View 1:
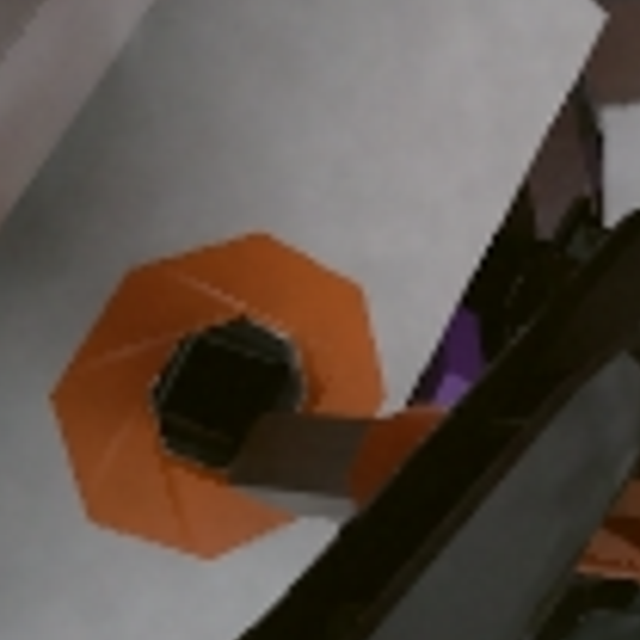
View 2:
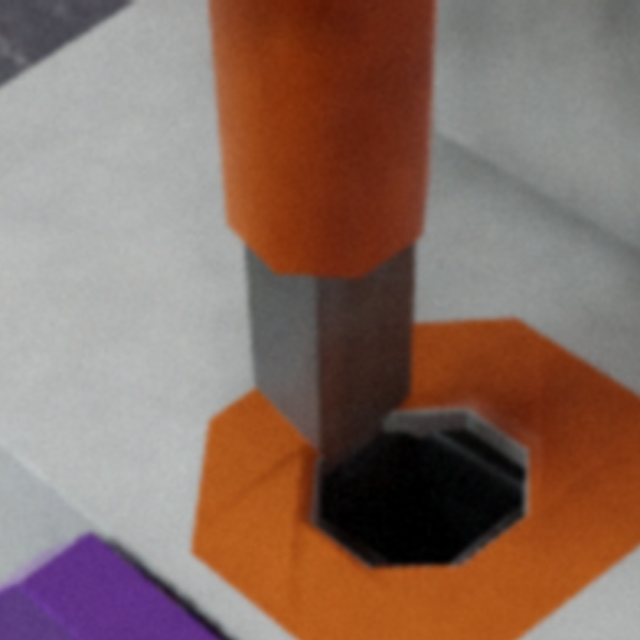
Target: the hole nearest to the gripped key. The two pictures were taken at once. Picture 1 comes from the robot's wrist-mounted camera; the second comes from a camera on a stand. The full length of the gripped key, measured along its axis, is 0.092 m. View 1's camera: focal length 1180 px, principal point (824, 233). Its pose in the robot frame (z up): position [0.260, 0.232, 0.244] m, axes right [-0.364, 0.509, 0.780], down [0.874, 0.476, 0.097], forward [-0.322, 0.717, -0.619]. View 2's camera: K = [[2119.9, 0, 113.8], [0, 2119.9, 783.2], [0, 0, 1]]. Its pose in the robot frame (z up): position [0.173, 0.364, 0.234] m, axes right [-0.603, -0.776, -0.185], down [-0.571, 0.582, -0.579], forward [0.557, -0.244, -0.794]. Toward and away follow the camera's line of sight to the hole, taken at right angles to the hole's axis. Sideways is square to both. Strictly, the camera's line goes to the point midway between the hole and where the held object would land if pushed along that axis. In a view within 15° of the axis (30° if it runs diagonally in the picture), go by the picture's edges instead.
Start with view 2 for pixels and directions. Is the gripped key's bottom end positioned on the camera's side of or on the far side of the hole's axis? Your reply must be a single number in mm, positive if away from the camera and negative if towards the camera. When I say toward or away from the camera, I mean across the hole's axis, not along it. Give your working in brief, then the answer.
View 2: leading end at (332, 413), hole at (418, 476)
View 1: leading end at (260, 462), hole at (236, 395)
Let g be the gap along the axis, d the offset away from view 2's camera, and s the offset to the right in view 2
s ≈ -5.5 mm
In view 2 it looks 5.1 mm out along the axis: 0.69 g + 0.72 d + 0.02 s = 5.1
In view 1 it looks 4.9 mm out along the axis: 0.47 g - 0.56 d - 0.68 s = 4.9
Solving: g = 5.2 mm, d = 2.3 mm
Answer: 2.3
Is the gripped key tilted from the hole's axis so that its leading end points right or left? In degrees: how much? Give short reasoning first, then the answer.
Leading end at (332, 413)
30 mm back along its center line: (327, 108)
If it were straight, that would be at (280, 53)
The difference has a component of 39.7 px right
At about 17.08 px/mm, that's 39.7 / 17.08 = 2.3 mm
Its tail end leans asin(2.3 / 30) = 4° that way, so its leading end points left
Answer: 4° left
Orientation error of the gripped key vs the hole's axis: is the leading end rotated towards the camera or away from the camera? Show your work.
If it were straight, the gripped key would be seen about 46° from end-on
It's seen about 36° from end-on
Its tail end leans 46 - 36 = 10° towards the camera, so its leading end points away from the camera
Answer: Away
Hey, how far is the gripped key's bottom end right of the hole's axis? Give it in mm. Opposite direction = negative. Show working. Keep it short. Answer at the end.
Leading end at (332, 413), hole at (418, 476)
Gap along the axis ≈ 5.2 mm
Pushed straight in, it lands at (340, 465)
Its miss has a component of 76.5 px left
Scale that way ≈ 13.94 px/mm
Offset = 76.5 / 13.94 = 5.5 mm
Answer: -5.5
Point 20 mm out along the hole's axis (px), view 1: (337, 434)
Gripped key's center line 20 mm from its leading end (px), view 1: (390, 473)
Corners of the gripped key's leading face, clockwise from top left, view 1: (249, 417), (301, 444), (271, 506), (216, 481)
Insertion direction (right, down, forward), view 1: [-0.78, -0.10, 0.62]
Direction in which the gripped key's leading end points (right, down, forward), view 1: [-0.85, 0.05, 0.52]
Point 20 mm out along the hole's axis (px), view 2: (396, 261)
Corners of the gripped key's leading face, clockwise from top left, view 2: (265, 409), (340, 358), (400, 418), (324, 470)
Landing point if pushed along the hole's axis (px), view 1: (236, 451)
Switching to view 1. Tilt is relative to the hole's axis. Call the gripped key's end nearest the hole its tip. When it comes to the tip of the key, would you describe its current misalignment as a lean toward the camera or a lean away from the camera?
Toward
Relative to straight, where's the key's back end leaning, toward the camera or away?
It's leaning away from the camera.
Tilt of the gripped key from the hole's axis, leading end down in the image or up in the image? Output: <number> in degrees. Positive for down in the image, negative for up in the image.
11
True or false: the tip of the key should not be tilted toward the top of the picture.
False
